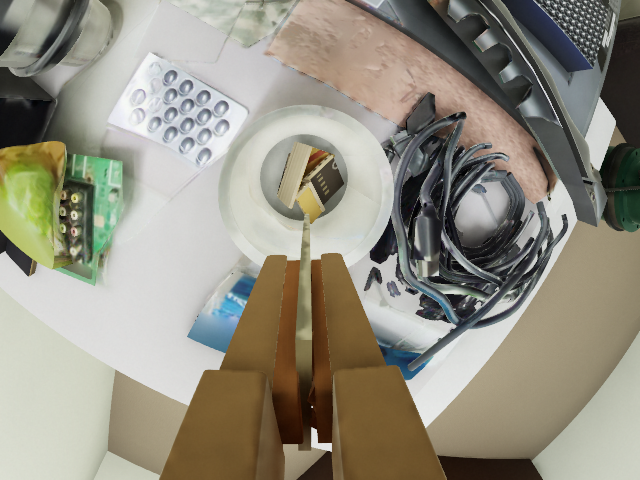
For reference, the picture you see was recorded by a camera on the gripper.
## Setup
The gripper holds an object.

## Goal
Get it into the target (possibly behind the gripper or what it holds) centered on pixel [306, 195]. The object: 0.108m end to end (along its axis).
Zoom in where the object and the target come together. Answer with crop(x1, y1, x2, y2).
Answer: crop(130, 0, 450, 320)
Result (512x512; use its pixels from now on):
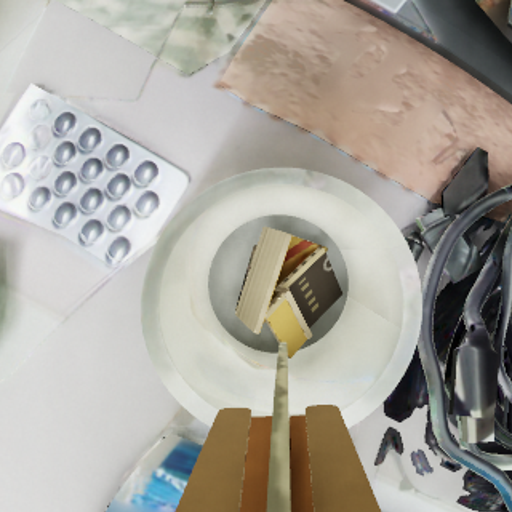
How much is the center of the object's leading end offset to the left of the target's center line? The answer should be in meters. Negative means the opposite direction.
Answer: -0.0002
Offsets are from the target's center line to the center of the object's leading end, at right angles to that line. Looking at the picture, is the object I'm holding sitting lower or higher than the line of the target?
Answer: lower
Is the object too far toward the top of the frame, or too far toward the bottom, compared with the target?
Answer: Too far toward the bottom
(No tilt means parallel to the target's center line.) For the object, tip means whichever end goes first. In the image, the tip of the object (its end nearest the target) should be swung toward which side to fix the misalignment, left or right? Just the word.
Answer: left
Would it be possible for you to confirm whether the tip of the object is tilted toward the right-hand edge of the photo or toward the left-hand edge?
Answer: It is tilted toward the right-hand edge.
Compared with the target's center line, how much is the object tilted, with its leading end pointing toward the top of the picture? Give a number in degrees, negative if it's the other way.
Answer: -1
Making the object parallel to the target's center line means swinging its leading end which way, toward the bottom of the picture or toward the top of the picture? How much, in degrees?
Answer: Up, 1 degree
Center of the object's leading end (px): (283, 343)
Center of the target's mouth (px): (282, 312)
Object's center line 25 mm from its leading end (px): (282, 365)
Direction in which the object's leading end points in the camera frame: [-0.04, -0.28, 0.96]
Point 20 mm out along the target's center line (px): (283, 324)
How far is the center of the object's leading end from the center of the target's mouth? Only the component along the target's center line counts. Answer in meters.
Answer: Hard to tell from nearly end-on: about 0.0000 to 0.0130 m. A side view would help.
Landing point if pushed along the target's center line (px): (283, 341)
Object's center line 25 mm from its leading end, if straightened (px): (285, 367)
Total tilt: 2 degrees
